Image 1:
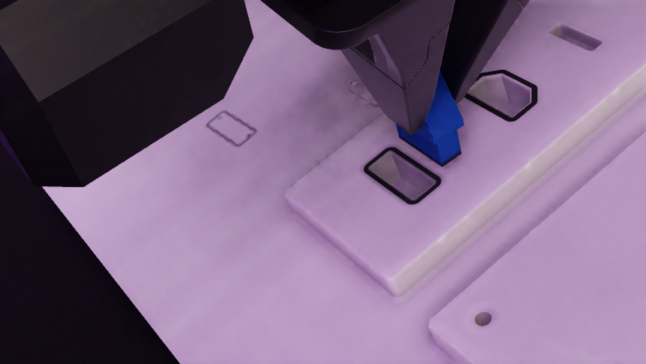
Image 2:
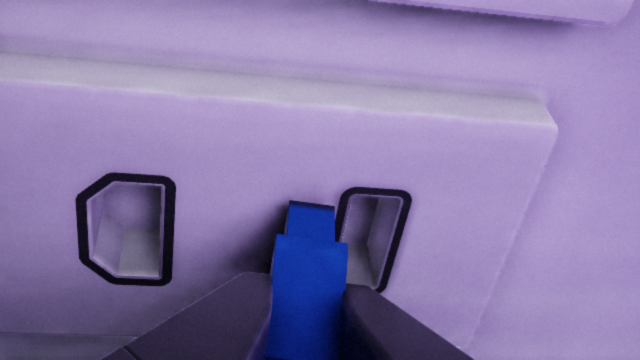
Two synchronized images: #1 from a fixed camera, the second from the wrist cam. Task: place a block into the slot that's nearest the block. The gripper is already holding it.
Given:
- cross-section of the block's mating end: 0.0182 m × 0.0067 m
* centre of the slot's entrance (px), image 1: (401, 174)
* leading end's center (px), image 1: (429, 145)
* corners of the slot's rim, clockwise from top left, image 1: (369, 167), (389, 151), (435, 182), (413, 199)
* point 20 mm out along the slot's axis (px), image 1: (378, 121)
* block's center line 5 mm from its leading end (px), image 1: (426, 131)
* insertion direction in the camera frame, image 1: [0.34, 0.67, 0.66]
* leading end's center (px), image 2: (303, 249)
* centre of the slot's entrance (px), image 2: (364, 244)
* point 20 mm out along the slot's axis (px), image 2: (384, 344)
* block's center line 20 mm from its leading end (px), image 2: (298, 351)
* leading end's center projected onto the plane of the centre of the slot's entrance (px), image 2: (301, 236)
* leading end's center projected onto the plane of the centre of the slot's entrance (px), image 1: (432, 153)

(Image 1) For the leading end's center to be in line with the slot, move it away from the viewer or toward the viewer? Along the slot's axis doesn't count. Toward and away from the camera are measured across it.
toward

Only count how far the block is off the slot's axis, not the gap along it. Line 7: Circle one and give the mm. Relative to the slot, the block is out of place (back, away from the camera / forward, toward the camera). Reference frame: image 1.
Back, away from the camera, 3 mm

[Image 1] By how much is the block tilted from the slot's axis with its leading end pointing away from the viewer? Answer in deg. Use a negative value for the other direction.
-2

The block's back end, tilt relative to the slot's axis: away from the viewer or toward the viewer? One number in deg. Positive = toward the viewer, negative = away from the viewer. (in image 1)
-2

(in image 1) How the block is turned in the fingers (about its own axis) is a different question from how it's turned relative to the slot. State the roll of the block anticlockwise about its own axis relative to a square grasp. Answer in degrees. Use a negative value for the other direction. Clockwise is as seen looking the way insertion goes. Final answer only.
-1

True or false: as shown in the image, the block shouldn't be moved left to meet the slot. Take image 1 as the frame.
False

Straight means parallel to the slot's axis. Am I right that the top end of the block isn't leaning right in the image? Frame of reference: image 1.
No

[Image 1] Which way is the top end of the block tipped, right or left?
It's tipped right.

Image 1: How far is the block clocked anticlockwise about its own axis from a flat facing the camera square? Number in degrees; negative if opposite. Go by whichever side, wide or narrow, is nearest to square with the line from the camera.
+31

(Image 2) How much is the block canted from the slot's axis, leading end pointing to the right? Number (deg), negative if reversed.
+6

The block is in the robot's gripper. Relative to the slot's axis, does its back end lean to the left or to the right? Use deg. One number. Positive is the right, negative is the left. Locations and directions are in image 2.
-6
